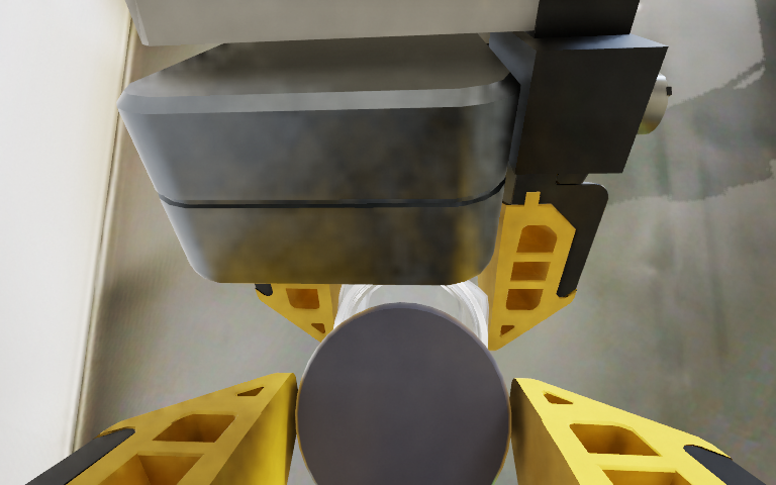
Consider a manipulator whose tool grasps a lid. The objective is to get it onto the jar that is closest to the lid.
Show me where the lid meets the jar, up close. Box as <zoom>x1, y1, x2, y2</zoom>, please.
<zoom>240, 165, 560, 485</zoom>
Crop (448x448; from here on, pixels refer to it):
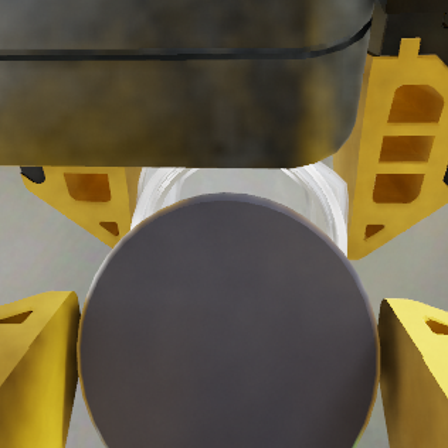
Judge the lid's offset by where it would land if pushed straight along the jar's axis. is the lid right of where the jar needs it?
no
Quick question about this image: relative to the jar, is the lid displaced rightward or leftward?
It's displaced leftward.
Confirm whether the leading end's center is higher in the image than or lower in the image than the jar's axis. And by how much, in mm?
15.1 mm lower
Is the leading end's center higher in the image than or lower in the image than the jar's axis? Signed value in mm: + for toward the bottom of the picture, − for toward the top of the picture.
15.1
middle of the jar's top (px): (236, 242)
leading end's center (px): (227, 335)
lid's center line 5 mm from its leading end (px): (226, 342)
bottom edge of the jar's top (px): (237, 359)
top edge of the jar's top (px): (235, 133)
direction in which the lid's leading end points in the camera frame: [0.07, 0.20, 0.98]
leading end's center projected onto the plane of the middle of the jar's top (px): (228, 321)
